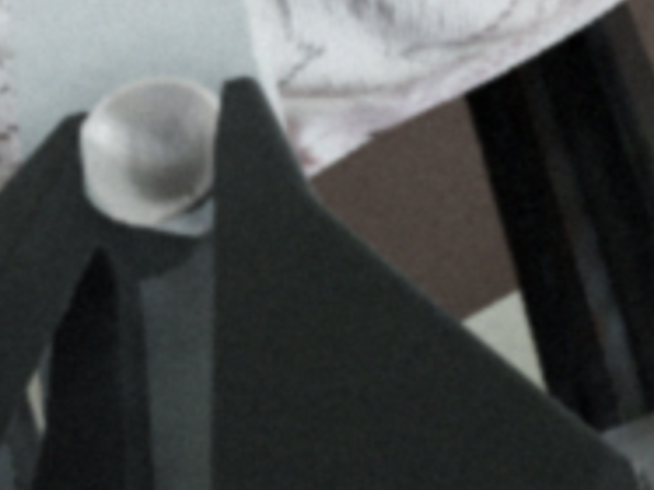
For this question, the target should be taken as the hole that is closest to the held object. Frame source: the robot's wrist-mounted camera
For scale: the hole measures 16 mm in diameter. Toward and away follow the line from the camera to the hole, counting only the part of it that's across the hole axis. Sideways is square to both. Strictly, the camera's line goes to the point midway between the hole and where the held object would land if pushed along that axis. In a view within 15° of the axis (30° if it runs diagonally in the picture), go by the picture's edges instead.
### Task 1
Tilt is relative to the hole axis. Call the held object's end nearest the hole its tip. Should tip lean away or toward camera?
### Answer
toward

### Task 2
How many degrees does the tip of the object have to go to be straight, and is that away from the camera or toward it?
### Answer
2°, toward the camera

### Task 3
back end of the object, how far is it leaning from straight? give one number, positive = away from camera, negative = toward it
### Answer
-2°

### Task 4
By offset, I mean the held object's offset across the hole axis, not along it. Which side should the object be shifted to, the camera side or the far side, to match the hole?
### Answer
The far side, 3.7 mm.

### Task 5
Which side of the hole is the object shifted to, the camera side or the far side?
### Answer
The camera side, 3.7 mm.

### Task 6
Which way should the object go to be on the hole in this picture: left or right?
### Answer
left

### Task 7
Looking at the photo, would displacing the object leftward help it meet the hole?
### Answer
Yes

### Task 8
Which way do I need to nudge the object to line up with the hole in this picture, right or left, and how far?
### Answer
Left, 5.7 mm
